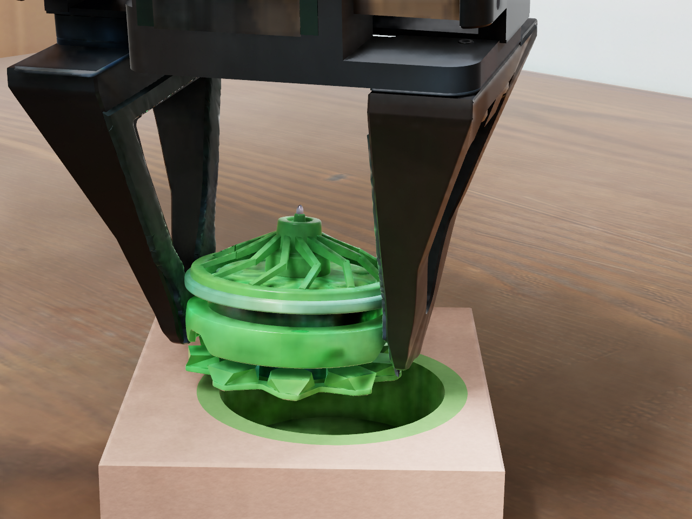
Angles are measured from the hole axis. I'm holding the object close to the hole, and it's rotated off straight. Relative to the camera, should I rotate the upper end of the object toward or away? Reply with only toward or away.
toward
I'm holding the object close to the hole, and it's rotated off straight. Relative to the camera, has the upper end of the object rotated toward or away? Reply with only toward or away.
away
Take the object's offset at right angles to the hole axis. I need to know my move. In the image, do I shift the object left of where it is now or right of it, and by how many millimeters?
Right of it, 8.9 mm
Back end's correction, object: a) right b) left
b
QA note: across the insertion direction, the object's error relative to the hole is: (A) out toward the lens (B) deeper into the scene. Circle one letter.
B
